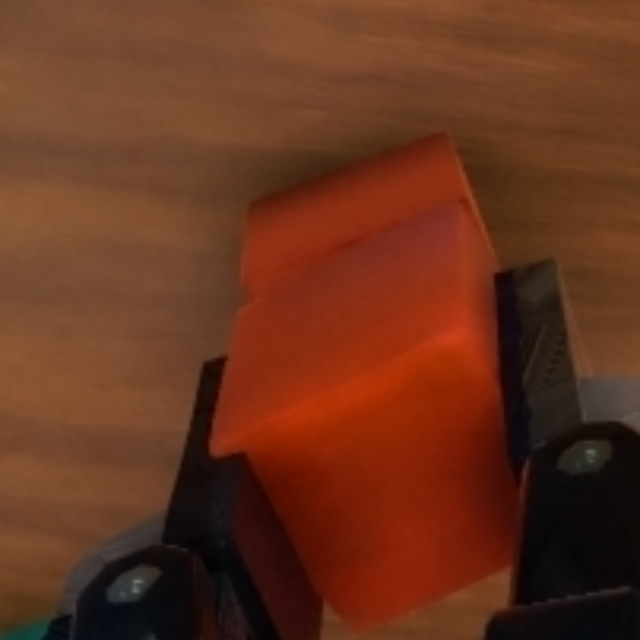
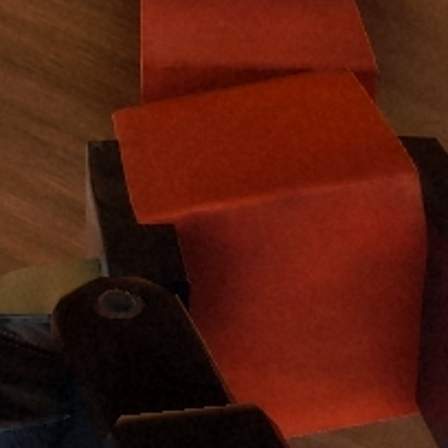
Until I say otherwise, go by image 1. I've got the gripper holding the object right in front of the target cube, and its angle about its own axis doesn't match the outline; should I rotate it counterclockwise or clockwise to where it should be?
Rotate it 9.9° clockwise.

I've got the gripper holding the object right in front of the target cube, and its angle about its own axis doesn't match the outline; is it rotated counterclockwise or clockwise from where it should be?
It's rotated 9.9° counterclockwise from where it should be.

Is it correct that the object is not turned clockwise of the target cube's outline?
Yes

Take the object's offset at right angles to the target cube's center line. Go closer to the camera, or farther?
Farther.

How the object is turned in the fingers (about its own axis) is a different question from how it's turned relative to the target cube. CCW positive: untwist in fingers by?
-11.0°

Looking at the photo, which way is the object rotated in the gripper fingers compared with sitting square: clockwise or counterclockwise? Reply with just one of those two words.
counterclockwise

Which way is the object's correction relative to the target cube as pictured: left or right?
Left

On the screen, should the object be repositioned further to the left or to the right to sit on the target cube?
It should be repositioned further to the left.

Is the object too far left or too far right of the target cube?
right

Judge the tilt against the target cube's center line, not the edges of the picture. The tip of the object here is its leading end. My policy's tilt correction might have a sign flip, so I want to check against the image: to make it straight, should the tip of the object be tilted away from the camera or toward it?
The tip should be tilted away from the camera.

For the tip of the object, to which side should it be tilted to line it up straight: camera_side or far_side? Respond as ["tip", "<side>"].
["tip", "far_side"]

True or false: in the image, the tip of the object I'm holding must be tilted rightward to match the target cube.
False

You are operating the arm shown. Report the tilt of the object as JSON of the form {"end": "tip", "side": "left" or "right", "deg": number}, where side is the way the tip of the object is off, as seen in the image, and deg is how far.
{"end": "tip", "side": "right", "deg": 5.0}

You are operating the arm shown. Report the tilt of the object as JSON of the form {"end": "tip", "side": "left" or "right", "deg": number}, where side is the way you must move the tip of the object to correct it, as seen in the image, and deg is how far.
{"end": "tip", "side": "left", "deg": 5.0}
